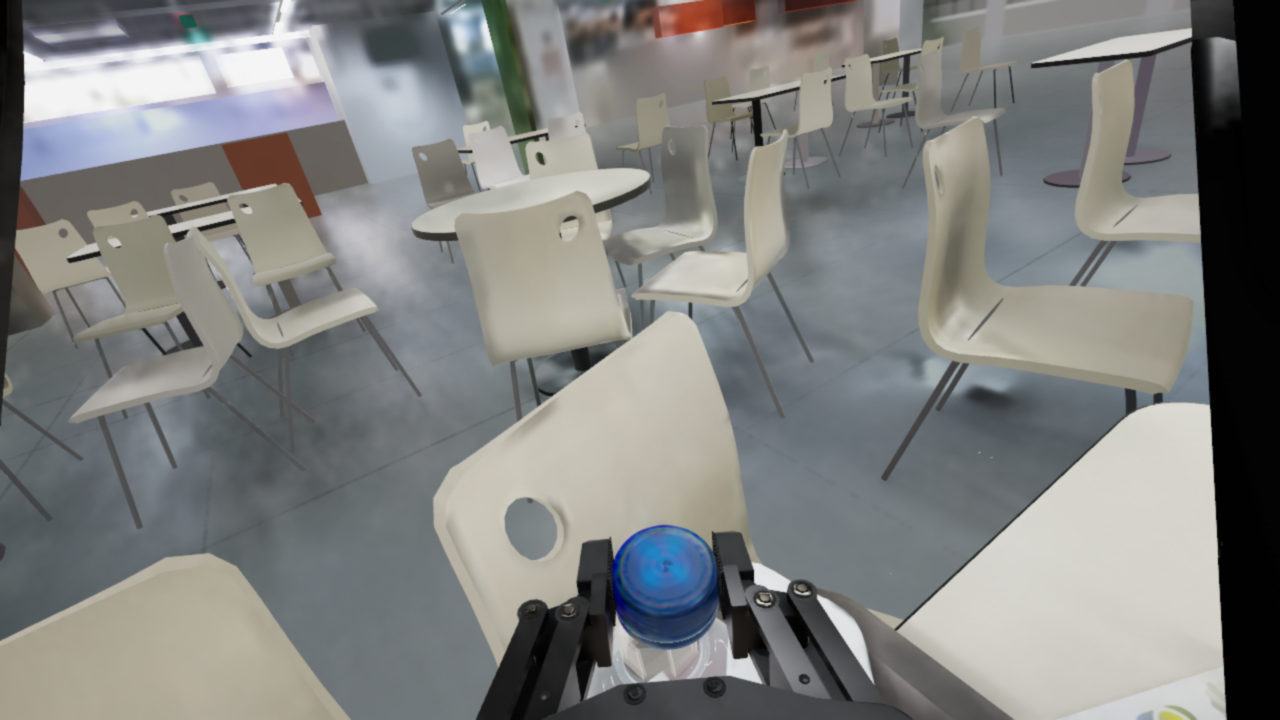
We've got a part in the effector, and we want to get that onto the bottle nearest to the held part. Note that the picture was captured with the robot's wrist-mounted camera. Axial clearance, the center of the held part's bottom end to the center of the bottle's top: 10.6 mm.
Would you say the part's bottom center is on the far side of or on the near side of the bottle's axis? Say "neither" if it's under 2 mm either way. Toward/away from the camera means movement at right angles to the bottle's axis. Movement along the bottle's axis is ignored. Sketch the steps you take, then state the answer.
Bottom at (666, 600), bottle at (653, 616)
Gap along the axis ≈ 10.6 mm
Pushed straight on, it lands at (671, 623)
Its miss has a component of 11.2 px to the near side
Scale that way ≈ 2.73 px/mm
Offset = 11.2 / 2.73 = 4.1 mm
=> near side
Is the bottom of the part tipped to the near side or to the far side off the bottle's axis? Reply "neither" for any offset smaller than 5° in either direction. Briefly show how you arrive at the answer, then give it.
If it were straight, the part would be seen about 40° from end-on
It's seen about 33° from end-on
Its upper end leans 40 - 33 = 7° to the near side, so its bottom points to the far side
=> far side
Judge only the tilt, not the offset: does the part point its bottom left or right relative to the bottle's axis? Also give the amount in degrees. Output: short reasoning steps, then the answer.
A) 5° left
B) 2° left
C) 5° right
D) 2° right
Bottom at (666, 600)
10 mm back along its center line: (665, 580)
If it were straight, that would be at (661, 577)
The difference has a component of 3.1 px right
At about 3.38 px/mm, that's 3.1 / 3.38 = 0.9 mm
Its upper end leans asin(0.9 / 10) = 5° that way, so its bottom points left
=> A
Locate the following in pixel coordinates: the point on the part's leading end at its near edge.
(678, 649)
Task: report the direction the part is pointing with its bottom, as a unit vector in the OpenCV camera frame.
[0.06, 0.83, 0.56]
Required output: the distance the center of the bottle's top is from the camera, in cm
19.8 cm
